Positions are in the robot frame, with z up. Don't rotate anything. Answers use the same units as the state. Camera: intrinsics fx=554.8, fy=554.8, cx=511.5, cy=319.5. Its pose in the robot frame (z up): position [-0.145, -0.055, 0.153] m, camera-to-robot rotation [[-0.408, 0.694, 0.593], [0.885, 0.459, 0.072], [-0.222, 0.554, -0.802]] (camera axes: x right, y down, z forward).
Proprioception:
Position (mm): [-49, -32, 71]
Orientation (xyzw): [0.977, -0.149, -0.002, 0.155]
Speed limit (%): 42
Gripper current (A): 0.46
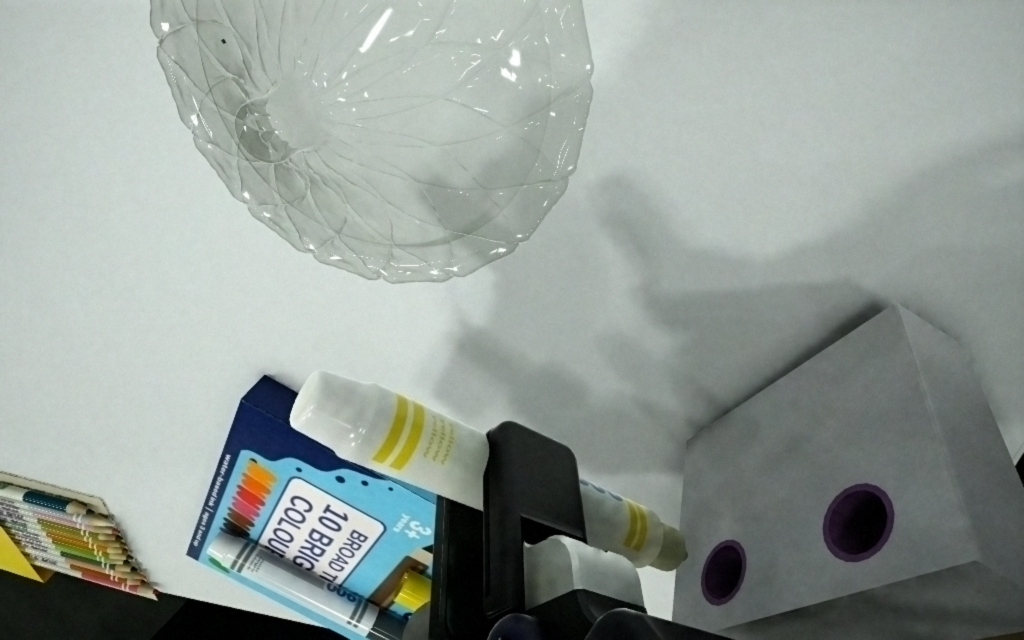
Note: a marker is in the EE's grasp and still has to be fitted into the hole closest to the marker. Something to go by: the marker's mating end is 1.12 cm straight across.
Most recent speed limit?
42%
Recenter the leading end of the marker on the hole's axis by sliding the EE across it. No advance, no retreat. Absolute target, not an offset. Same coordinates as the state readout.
[-49, -32, 70]
